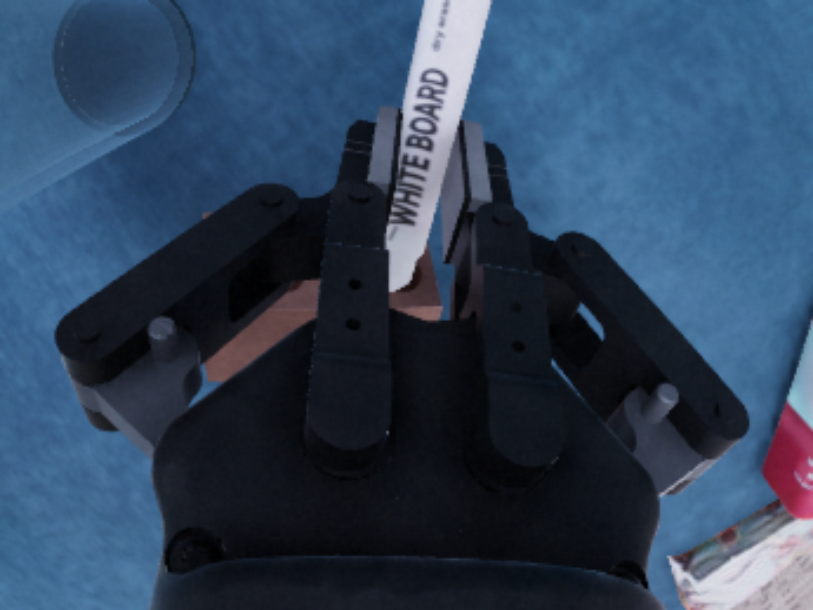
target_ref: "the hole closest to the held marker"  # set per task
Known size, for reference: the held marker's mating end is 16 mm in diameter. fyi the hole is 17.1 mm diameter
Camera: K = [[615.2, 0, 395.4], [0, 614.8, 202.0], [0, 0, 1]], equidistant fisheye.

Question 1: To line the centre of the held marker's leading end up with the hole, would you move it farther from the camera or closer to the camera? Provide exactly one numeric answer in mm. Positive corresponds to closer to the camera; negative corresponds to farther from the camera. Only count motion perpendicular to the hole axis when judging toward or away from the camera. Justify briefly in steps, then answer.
Leading end at [389, 285], hole at [398, 272]
Gap along the axis ≈ 1.2 mm
Pushed straight in, it lands at [389, 287]
Its miss has a component of 16.5 px closer to the camera
Scale that way ≈ 2.25 px/mm
Offset = 16.5 / 2.25 = 7.3 mm
So: -7.3
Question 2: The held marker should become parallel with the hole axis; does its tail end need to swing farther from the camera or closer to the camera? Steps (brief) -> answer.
If it were straight, the held marker would be seen about 39° from end-on
It's seen about 44° from end-on
Its tail end leans 44 - 39 = 5° farther from the camera, so its leading end points closer to the camera
So: Closer
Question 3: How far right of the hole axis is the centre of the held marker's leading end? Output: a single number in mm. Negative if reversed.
-1.9
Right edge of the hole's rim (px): [422, 278]
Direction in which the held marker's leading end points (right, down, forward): [-0.17, 0.77, 0.61]
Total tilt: 6°
